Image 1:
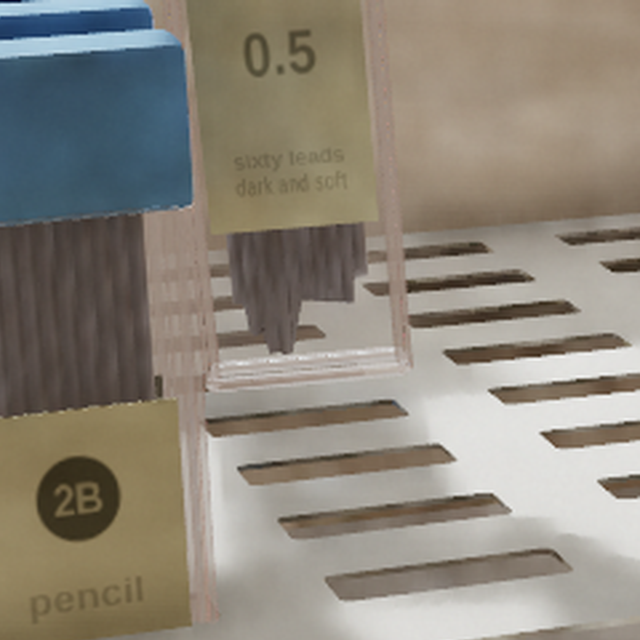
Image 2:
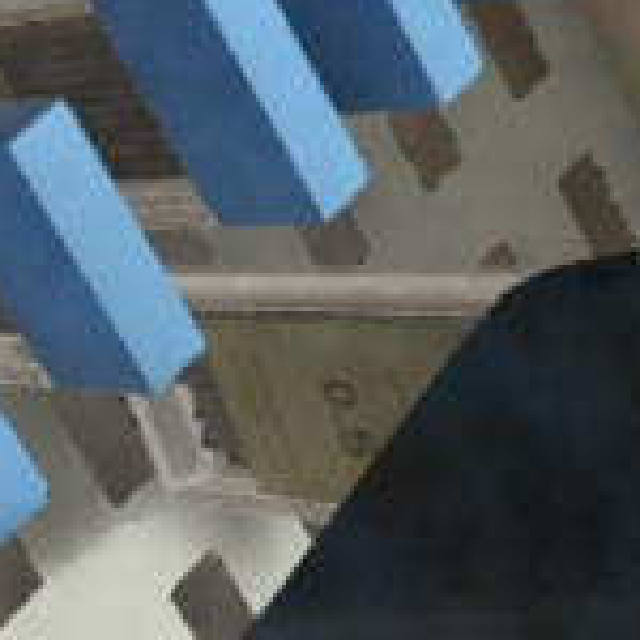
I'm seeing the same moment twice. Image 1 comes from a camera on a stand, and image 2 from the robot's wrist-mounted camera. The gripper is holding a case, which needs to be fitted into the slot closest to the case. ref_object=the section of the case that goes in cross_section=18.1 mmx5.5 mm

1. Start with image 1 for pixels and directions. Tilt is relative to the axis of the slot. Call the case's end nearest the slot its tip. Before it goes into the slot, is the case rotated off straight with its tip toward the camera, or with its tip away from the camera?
It's rotated with its tip away from the camera.
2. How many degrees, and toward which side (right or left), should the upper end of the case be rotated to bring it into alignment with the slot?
3° to the right
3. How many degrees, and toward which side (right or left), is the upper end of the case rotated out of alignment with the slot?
3° to the left
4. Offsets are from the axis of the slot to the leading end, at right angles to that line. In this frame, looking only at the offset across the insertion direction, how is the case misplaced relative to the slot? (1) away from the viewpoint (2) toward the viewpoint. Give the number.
1
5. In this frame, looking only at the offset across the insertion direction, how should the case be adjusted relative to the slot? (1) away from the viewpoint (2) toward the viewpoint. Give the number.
2
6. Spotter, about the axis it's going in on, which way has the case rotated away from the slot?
Clockwise
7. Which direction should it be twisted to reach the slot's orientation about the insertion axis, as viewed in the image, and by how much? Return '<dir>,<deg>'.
counterclockwise,13
